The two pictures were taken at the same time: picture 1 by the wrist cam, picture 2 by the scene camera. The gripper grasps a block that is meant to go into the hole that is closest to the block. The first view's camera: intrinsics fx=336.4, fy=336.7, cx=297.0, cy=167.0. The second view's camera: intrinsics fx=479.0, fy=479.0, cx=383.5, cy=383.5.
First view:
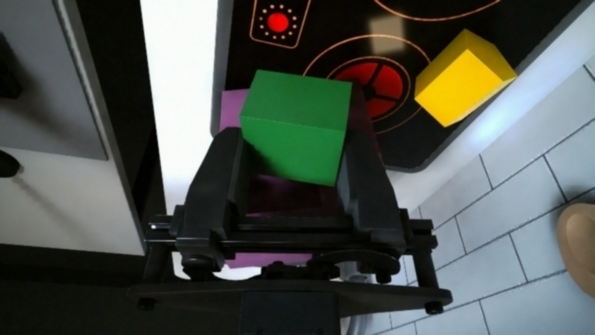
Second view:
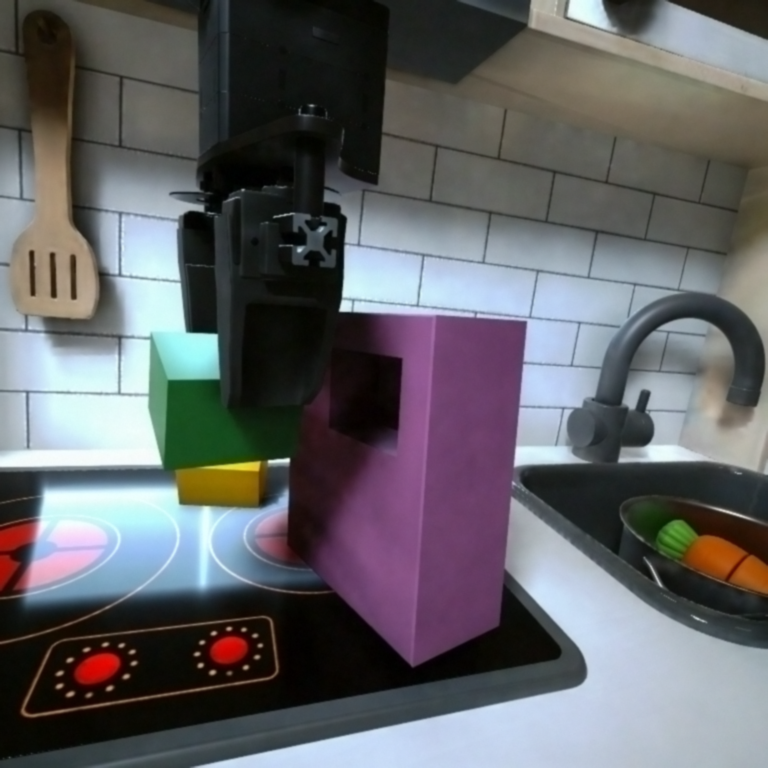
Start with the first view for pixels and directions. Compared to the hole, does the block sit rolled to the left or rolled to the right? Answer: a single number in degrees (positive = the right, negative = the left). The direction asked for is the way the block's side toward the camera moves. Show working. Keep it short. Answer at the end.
Across its leading end, its midline runs from (256, 150) to (337, 163)
Matched to the hole, that would run from (255, 158) to (337, 154)
So it's rolled about 15° to the left
Answer: -15

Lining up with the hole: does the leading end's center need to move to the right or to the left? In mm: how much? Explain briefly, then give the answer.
Leading end at (296, 156), hole at (280, 184)
Gap along the axis ≈ 24.9 mm
Pushed straight in, it lands at (299, 184)
Its miss has a component of 18.2 px to the right
Scale that way ≈ 1.9 px/mm
Offset = 18.2 / 1.9 = 9.6 mm
Answer: left, 9.6 mm

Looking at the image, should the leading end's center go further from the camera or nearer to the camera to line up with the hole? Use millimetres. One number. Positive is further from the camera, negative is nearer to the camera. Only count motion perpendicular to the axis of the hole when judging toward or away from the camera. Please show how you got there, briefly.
The first view: leading end at (296, 156), hole at (280, 184)
The second view: leading end at (280, 392), hole at (361, 397)
Let g be the gap along the axis, d the offset away from the first view's camera, and s the offset to the right in the first view
s ≈ 9.5 mm
In the first view it looks 11.6 mm out along the axis: 0.53 g + 0.84 d - 0.04 s = 11.6
In the second view it looks 25.9 mm out along the axis: 0.84 g + 0.08 d + 0.53 s = 25.9
Solving: g = 25.0 mm, d = -1.5 mm
Answer: 1.5

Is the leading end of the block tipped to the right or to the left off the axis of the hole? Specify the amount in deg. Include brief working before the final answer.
Leading end at (296, 156)
30 mm back along its center line: (297, 110)
If it were straight, that would be at (292, 110)
The difference has a component of 5.2 px to the right
At about 2.56 px/mm, that's 5.2 / 2.56 = 2.0 mm
Its rear end leans asin(2.0 / 30) = 4° that way, so its leading end points to the left
Answer: left, 4 degrees

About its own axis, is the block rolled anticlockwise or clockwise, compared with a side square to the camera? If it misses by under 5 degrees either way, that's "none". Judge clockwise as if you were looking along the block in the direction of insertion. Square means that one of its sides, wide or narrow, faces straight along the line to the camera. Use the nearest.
clockwise

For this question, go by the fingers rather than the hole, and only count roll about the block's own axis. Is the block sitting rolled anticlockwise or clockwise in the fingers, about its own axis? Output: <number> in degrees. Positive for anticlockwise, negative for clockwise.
-10
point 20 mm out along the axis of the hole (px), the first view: (277, 162)
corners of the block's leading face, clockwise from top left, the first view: (263, 129), (340, 141), (334, 186), (249, 172)
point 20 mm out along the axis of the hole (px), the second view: (307, 400)
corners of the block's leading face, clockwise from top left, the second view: (267, 335), (308, 378), (295, 457), (259, 403)
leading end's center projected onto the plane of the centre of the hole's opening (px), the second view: (346, 389)

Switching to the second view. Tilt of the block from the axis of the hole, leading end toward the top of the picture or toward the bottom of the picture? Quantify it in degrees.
down, 1 degree

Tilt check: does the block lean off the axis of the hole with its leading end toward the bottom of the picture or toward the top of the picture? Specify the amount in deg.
down, 1 degree

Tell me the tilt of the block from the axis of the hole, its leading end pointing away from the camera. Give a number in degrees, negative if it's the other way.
-4
